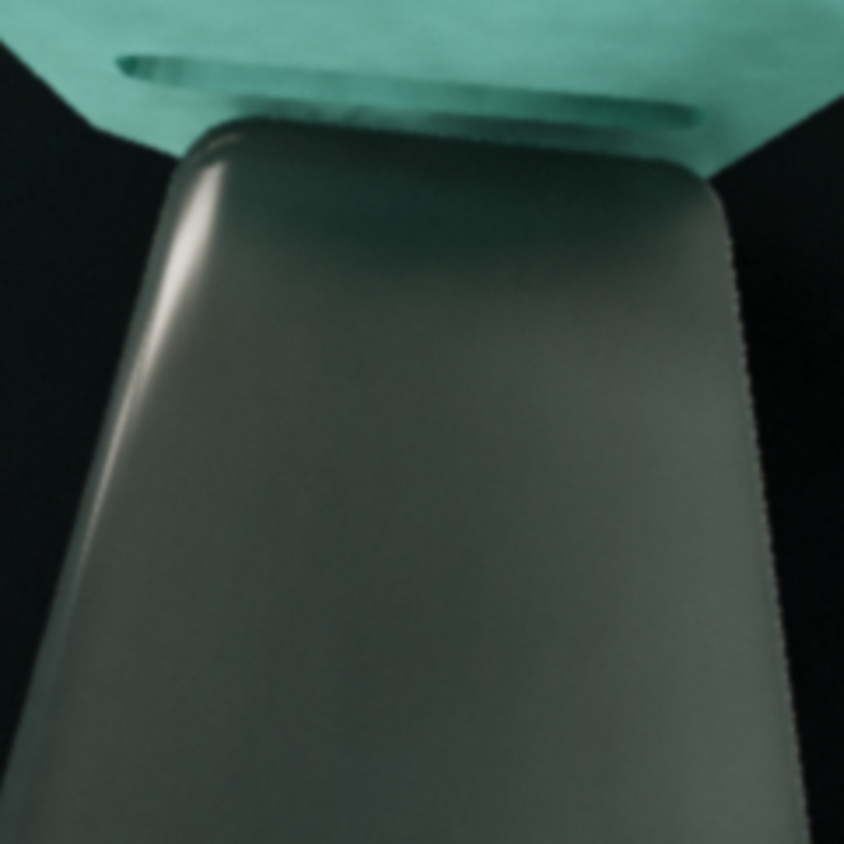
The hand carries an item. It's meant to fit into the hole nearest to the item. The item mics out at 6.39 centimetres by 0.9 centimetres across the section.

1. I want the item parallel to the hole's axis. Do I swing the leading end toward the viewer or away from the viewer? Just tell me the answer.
toward

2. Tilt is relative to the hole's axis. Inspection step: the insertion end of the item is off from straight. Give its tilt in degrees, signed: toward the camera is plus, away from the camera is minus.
-8°

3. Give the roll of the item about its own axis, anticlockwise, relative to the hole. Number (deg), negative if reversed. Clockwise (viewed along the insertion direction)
-1

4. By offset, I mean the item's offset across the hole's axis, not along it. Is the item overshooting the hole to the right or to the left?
right

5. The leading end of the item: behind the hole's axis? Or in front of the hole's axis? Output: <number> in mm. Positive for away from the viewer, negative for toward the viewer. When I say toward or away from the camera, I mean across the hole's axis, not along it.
10.3

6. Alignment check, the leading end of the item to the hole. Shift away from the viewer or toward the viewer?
toward
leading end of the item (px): [464, 142]
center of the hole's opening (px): [424, 95]
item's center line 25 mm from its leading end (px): [450, 365]
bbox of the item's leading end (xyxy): [221, 105, 696, 174]
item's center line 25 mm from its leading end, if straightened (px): [449, 368]
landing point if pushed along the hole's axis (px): [465, 126]
